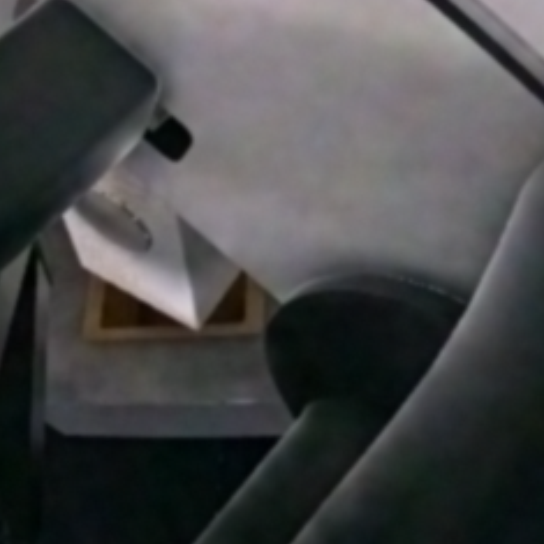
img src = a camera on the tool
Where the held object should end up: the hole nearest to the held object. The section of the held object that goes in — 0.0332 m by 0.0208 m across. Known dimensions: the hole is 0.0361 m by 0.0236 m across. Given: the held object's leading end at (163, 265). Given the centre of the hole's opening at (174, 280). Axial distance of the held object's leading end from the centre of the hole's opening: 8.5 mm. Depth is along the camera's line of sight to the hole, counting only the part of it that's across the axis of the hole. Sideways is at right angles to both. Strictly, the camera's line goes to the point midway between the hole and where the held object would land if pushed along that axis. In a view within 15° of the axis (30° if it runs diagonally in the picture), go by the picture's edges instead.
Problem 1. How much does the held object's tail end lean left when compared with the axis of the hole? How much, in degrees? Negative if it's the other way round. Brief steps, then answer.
Leading end at (163, 265)
30 mm back along its center line: (145, 190)
If it were straight, that would be at (114, 199)
The difference has a component of 30.1 px right
At about 4.94 px/mm, that's 30.1 / 4.94 = 6.1 mm
Its tail end leans asin(6.1 / 30) = 12° that way, so its leading end points left
So: -12

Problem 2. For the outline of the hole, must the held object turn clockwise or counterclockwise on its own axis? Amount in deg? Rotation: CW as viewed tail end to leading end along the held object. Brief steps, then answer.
Across its leading end, its midline runs from (137, 298) to (188, 232)
Matched to the hole, that would run from (158, 304) to (168, 227)
So it's rolled about 28° clockwise
So: 28° counterclockwise

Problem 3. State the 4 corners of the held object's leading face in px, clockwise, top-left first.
(131, 203), (248, 262), (198, 333), (80, 266)

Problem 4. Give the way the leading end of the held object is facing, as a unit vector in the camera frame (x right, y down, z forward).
[0.12, 0.62, 0.78]

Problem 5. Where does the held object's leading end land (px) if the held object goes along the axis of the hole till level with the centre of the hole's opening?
(175, 280)
